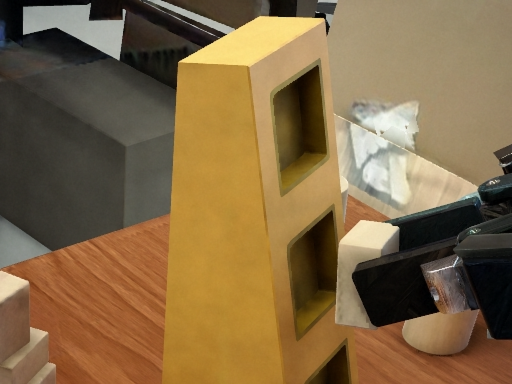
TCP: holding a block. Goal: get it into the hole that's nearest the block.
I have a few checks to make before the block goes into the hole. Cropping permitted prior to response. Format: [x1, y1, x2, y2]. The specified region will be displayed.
[250, 164, 470, 384]
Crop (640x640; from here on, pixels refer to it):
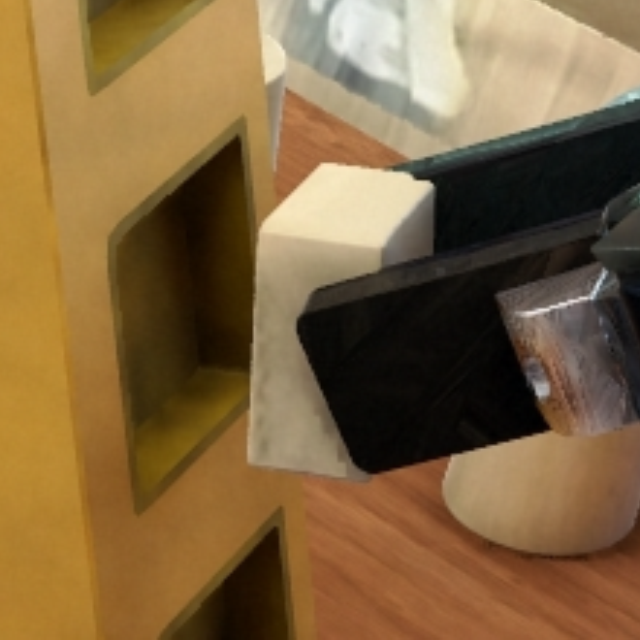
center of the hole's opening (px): (191, 313)
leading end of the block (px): (283, 311)
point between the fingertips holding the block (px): (362, 320)
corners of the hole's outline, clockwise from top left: (112, 243), (240, 132), (263, 378), (140, 499)
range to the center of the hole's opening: 48.6 cm
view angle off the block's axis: 77°
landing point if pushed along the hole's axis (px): (183, 299)
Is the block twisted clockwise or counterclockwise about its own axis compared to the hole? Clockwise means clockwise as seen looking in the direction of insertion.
clockwise
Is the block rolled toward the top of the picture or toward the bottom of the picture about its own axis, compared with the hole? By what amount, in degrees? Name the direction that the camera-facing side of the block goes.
10° up
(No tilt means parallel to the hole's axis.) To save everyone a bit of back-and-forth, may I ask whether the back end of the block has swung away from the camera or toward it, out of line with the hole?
Away
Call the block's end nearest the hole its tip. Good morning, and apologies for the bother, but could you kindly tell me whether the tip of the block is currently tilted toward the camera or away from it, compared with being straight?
Toward
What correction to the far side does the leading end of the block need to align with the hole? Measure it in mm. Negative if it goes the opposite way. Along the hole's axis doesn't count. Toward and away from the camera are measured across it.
2.5
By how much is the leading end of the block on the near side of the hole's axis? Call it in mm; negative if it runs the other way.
2.5
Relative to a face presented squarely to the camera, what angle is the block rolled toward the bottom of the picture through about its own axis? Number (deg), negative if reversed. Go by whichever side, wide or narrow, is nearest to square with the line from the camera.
18
